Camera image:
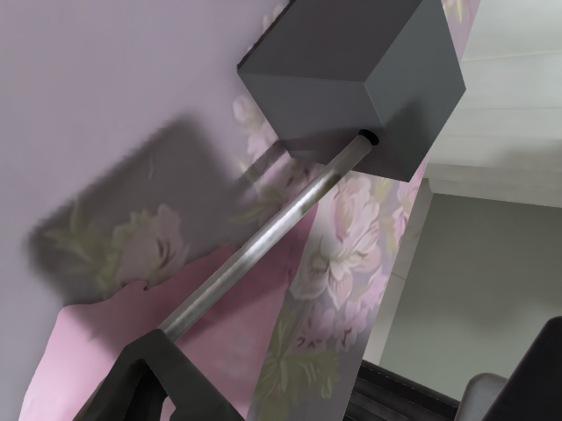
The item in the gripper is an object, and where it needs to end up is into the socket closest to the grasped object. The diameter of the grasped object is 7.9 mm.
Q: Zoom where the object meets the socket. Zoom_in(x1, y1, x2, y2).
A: zoom_in(320, 100, 420, 200)
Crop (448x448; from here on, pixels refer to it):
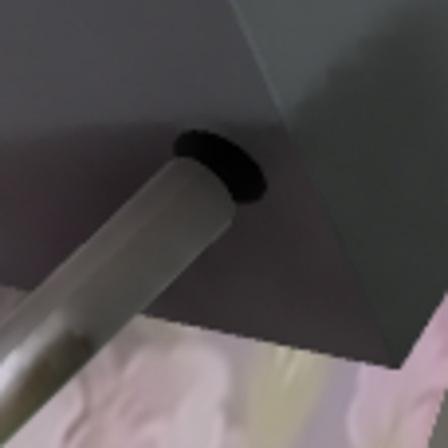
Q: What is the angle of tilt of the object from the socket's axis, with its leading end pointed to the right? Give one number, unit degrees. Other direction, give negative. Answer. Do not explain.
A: 11
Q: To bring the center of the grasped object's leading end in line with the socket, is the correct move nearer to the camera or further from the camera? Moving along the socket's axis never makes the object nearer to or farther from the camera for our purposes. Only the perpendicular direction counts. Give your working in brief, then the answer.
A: Leading end at (202, 190), socket at (219, 167)
Gap along the axis ≈ 1.9 mm
Pushed straight in, it lands at (212, 175)
Its miss has a component of 11.2 px further from the camera
Scale that way ≈ 5.64 px/mm
Offset = 11.2 / 5.64 = 2.0 mm
So: nearer
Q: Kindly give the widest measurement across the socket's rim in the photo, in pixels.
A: 105
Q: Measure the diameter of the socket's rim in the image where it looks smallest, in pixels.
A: 54
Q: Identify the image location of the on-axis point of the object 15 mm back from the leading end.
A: (95, 293)
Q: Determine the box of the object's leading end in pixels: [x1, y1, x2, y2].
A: [168, 156, 236, 224]
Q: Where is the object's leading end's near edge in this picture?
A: (214, 172)
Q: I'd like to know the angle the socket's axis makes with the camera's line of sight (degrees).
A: 59
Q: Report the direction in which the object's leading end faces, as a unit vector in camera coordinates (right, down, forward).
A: [0.69, -0.66, 0.32]
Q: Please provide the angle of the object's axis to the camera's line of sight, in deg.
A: 61
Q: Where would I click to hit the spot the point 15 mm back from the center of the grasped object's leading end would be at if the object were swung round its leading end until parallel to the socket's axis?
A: (120, 312)
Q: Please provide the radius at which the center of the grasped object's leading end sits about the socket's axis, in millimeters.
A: 2.0
